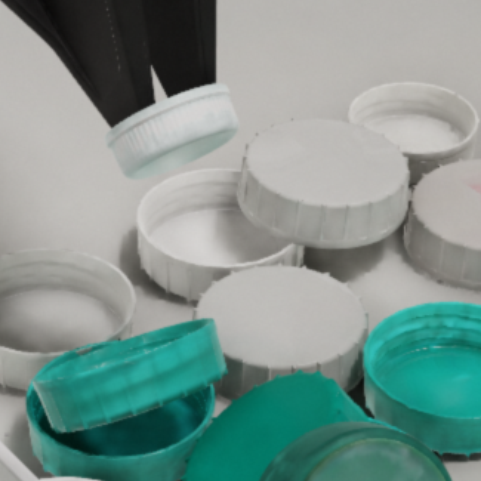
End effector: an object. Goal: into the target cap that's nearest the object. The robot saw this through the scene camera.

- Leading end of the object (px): (183, 156)
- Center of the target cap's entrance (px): (123, 349)
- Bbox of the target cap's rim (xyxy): [36, 319, 209, 381]
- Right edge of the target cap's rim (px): (211, 319)
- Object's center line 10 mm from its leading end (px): (165, 112)
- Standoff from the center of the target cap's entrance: 34.7 mm
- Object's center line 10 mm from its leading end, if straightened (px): (168, 110)
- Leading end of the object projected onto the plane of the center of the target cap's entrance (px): (237, 313)

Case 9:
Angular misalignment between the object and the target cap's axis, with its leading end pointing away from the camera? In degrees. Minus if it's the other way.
-11

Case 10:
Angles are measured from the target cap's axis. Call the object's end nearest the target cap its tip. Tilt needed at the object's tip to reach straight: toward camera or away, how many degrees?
Away, 11°

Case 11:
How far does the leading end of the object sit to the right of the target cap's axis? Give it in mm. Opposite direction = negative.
25.2

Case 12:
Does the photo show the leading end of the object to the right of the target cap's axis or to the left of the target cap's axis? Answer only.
Right

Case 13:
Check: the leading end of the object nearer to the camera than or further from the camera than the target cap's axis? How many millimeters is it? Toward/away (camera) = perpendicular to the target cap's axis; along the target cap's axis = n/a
Unclear from this view: probably between 12.0 mm nearer and 1.0 mm further. I'd look again from closer, or from another side.
